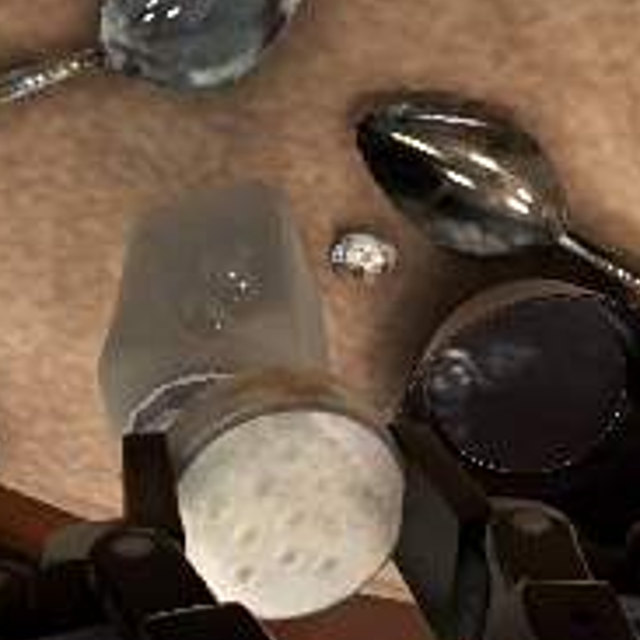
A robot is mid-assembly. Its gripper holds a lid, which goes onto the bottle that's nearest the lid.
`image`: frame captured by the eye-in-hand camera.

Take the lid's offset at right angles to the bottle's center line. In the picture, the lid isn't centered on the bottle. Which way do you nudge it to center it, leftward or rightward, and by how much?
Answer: Leftward, 10.2 mm
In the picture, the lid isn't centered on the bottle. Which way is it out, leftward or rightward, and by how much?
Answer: Rightward, 10.2 mm
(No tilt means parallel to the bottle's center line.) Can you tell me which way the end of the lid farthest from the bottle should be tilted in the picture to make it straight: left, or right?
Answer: Left
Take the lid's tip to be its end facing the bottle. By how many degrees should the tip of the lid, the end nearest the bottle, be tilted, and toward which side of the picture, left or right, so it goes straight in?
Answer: 10° to the right
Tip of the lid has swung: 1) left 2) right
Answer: 1
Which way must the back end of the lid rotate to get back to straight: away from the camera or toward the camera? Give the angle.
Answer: Away from the camera, 4°
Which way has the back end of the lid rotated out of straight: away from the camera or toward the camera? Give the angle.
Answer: Toward the camera, 4°
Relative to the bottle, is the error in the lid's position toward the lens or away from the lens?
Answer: Toward the lens
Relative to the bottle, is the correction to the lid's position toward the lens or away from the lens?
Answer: Away from the lens
